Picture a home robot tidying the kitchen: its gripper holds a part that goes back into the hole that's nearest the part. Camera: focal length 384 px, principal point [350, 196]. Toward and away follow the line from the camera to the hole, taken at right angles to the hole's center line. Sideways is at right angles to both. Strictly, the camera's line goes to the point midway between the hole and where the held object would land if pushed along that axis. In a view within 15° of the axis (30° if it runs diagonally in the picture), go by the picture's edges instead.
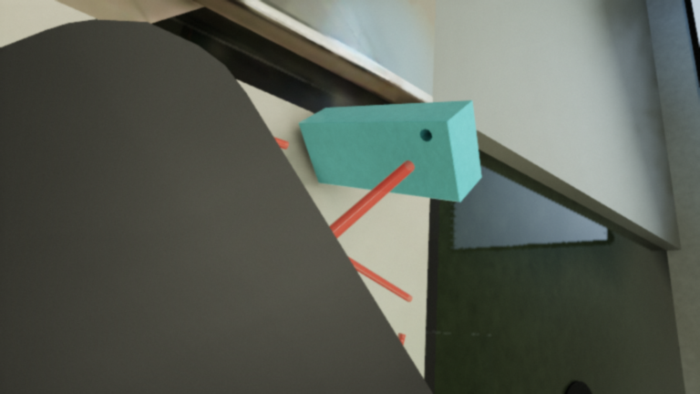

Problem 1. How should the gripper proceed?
Swing the part's back end 5° toward the viewer, pivoting on its leading end. Shift the part 5.9 mm toward the top of the picture and 3.4 mm away from the viewer. Then slide it straight in.
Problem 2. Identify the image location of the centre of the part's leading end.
[409, 165]
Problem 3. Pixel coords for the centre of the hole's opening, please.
[425, 135]
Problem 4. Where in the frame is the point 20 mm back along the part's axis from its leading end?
[382, 189]
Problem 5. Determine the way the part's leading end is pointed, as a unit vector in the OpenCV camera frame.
[0.65, -0.54, 0.53]
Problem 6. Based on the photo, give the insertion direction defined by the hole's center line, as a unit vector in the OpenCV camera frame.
[0.61, -0.50, 0.61]
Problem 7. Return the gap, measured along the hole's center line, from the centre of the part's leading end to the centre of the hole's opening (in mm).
27.0
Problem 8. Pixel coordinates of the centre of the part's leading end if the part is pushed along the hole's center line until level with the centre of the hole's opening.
[438, 140]
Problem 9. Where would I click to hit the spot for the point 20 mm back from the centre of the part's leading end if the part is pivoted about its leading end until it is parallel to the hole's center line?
[384, 187]
